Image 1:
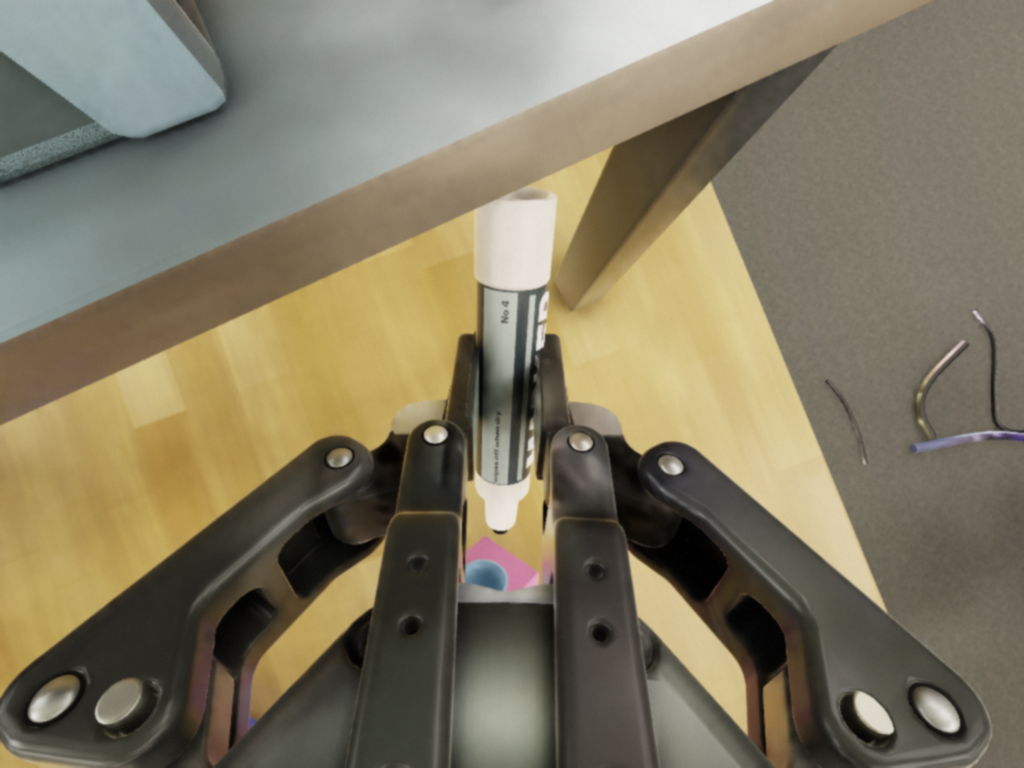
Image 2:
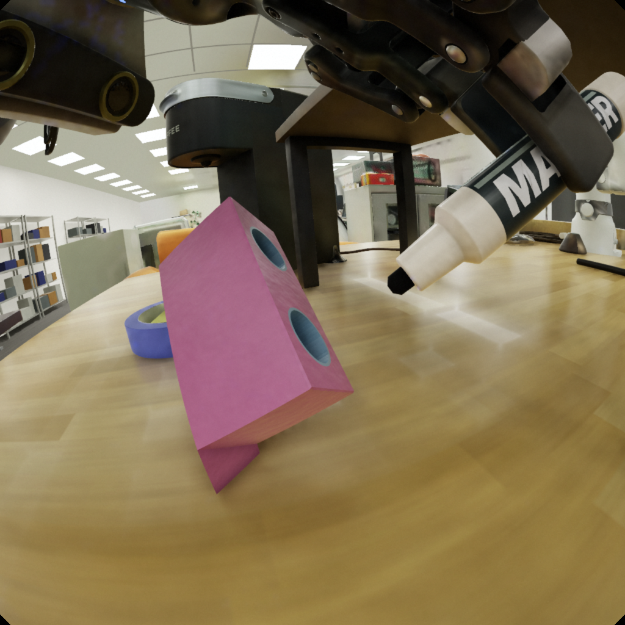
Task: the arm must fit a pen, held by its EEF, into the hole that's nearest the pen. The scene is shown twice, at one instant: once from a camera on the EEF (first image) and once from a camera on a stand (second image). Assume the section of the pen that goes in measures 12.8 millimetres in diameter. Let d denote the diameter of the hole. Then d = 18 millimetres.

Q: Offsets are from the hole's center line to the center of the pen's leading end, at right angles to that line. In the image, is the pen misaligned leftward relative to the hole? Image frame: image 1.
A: No
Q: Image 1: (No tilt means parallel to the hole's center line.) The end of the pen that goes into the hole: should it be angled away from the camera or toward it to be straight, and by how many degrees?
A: Toward the camera, 4°
